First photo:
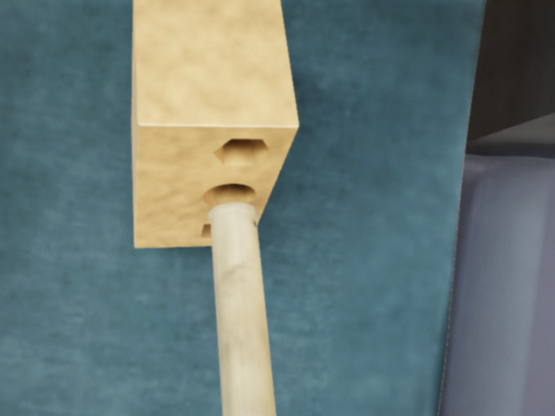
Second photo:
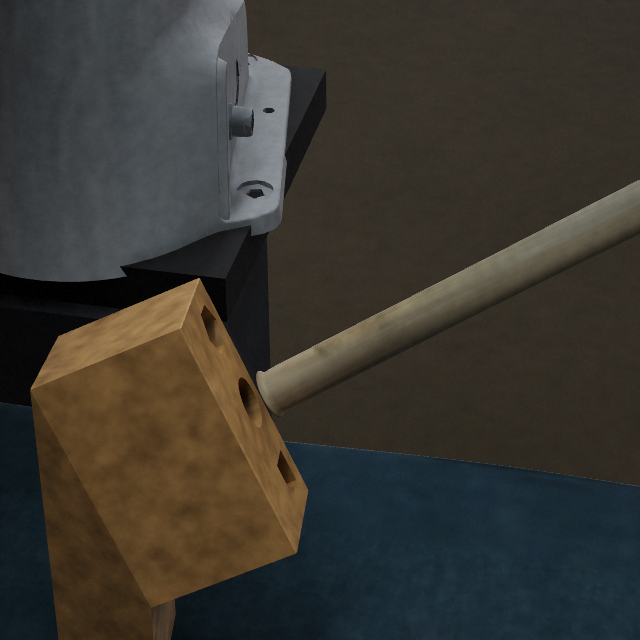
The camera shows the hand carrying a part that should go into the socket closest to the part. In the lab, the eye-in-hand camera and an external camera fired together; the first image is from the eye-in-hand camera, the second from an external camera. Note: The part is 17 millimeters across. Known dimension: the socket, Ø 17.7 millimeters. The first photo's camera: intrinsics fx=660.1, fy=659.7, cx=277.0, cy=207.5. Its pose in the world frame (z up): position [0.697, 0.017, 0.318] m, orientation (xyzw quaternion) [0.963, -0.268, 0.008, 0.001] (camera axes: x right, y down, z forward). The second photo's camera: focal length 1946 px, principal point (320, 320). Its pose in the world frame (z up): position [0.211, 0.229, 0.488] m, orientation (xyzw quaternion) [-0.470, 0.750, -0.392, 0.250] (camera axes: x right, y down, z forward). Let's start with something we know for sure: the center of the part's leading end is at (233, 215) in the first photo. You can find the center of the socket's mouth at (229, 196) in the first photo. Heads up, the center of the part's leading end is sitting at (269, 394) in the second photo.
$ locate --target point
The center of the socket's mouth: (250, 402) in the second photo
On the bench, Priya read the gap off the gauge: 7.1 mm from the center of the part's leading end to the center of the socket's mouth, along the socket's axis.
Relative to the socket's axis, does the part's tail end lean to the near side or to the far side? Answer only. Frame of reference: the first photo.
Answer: Near side
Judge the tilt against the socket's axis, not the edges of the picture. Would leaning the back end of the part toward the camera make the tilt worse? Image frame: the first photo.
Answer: Yes
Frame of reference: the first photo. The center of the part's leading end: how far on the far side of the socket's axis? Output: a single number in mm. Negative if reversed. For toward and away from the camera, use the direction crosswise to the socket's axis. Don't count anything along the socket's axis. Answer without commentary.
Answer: 0.2
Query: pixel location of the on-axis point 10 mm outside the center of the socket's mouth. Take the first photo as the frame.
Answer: (232, 223)
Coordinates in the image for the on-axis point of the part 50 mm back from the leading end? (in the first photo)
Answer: (244, 363)
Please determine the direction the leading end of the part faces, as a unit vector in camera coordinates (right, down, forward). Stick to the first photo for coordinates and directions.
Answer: [-0.10, -0.85, 0.52]
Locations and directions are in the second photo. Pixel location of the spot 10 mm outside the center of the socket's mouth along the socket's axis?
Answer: (277, 391)
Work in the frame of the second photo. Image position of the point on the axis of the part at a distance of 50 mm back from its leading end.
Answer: (400, 328)
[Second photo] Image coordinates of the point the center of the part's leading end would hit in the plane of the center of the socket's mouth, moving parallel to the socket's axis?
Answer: (250, 401)
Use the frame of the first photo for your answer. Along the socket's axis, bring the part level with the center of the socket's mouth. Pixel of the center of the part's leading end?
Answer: (231, 196)
